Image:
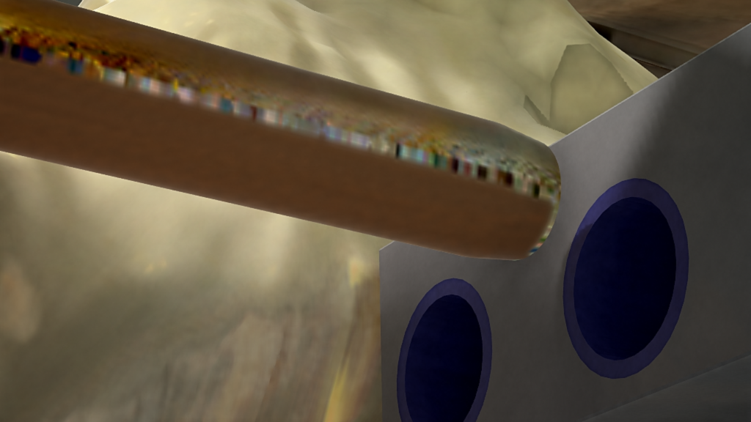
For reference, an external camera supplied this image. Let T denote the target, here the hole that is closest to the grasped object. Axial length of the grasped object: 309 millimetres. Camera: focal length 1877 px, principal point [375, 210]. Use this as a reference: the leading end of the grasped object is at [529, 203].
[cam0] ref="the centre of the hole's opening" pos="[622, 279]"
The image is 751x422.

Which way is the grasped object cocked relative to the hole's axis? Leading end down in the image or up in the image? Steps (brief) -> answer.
Leading end at [529, 203]
50 mm back along its center line: [315, 151]
If it were straight, that would be at [308, 157]
The difference has a component of 7.7 px up in the image
At about 5.37 px/mm, that's 7.7 / 5.37 = 1.4 mm
Its rear end leans asin(1.4 / 50) = 2° that way, so its leading end points down in the image
Final answer: down

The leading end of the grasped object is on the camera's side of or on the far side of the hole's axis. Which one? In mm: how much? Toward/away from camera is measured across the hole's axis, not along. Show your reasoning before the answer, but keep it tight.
Leading end at [529, 203], hole at [622, 279]
Gap along the axis ≈ 15.5 mm
Pushed straight in, it lands at [592, 216]
Its miss has a component of 41.5 px away from the camera
Scale that way ≈ 2.92 px/mm
Offset = 41.5 / 2.92 = 14.2 mm
Final answer: far side, 14.2 mm

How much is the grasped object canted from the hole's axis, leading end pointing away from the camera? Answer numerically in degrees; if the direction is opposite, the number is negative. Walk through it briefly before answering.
If it were straight, the grasped object would be seen about 57° from end-on
It's seen about 55° from end-on
Its rear end leans 57 - 55 = 2° towards the camera, so its leading end points away from the camera
Final answer: 2

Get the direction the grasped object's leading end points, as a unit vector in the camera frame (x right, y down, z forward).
[0.84, 0.19, 0.51]
